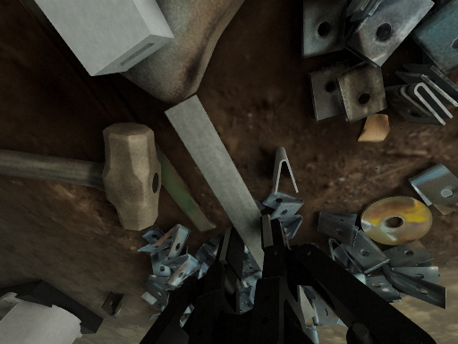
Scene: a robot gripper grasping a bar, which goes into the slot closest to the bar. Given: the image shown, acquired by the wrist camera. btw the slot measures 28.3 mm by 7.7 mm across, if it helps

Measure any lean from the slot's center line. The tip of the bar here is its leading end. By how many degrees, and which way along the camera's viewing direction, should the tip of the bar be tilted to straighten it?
10° toward the camera
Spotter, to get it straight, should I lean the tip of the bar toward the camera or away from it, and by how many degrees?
Toward the camera, 10°
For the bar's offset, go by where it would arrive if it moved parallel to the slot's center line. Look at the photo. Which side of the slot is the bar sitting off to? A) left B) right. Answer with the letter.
B
